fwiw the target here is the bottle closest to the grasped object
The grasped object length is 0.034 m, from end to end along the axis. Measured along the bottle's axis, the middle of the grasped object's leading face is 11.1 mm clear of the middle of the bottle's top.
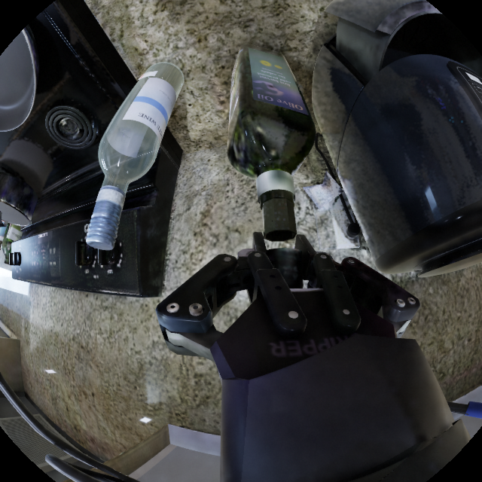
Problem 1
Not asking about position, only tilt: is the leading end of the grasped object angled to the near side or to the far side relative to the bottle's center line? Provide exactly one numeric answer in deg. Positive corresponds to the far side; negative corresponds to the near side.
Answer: -3
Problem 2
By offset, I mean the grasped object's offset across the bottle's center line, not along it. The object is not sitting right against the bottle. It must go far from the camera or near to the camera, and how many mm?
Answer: Near to the camera, by 7.6 mm.
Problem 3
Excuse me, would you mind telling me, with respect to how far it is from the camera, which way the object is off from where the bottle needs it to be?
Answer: Too far from the camera
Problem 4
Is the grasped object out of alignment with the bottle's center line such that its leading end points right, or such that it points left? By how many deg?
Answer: Right, 2 deg
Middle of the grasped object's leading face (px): [282, 253]
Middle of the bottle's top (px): [280, 236]
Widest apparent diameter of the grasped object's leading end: 40 px
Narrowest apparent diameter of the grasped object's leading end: 10 px
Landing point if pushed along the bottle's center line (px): [281, 239]
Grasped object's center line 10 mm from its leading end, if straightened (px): [282, 265]
